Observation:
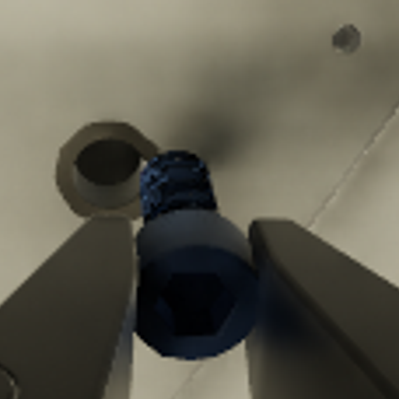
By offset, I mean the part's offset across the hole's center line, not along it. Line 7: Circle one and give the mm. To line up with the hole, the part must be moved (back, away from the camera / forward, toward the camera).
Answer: Forward, toward the camera, 1.5 mm
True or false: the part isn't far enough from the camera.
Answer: False
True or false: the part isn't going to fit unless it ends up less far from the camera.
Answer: True
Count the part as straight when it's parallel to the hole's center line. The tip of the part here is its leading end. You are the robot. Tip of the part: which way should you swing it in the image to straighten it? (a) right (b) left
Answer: b
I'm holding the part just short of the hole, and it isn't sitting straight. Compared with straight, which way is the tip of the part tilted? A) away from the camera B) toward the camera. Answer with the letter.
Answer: B
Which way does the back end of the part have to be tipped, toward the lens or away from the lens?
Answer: Toward the lens
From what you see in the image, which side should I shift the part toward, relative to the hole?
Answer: The left
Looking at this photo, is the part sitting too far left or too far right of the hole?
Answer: It's sitting too far right.
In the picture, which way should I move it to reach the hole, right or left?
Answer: left
